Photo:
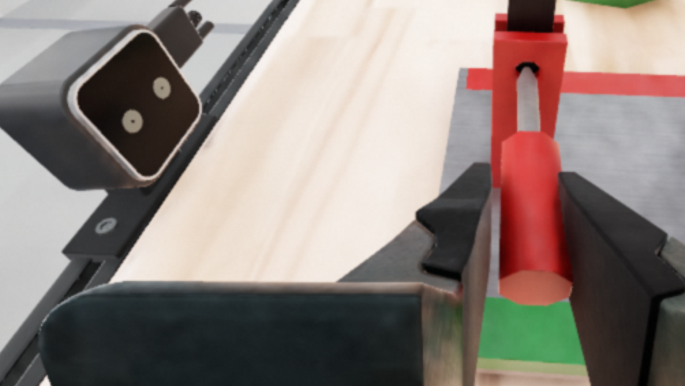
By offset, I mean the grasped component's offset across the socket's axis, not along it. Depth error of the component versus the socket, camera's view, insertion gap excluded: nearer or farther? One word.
nearer

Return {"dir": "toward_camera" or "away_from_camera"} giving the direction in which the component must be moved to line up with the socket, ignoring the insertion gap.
{"dir": "away_from_camera"}

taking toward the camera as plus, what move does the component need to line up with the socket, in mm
-2.6 mm
